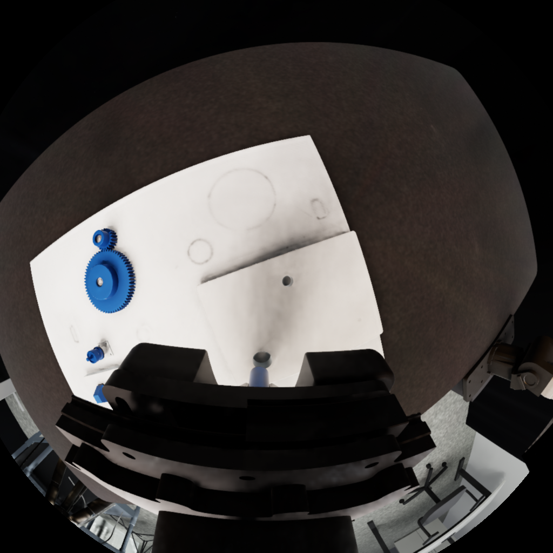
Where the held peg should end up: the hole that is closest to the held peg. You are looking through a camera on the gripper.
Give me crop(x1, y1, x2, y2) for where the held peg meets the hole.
crop(210, 300, 310, 400)
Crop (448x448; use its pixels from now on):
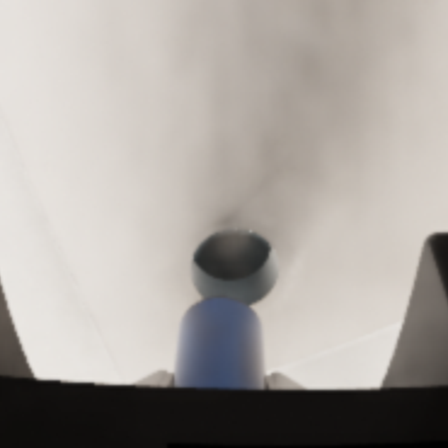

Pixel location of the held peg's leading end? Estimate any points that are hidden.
(220,332)

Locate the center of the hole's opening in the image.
(234,269)

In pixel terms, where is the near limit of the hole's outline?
(229,229)

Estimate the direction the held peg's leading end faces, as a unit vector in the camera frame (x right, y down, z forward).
[-0.06, 0.00, 1.00]

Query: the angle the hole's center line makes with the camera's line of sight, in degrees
24°

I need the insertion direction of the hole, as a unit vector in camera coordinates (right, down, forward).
[-0.12, -0.03, 0.99]

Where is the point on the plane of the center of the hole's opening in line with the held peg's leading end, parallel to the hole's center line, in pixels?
(217,305)

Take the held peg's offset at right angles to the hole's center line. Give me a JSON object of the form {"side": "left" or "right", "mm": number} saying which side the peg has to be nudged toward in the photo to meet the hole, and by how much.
{"side": "right", "mm": 4}

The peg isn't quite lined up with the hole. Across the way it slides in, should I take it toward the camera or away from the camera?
toward

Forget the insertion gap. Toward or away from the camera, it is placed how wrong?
Too far away from the camera
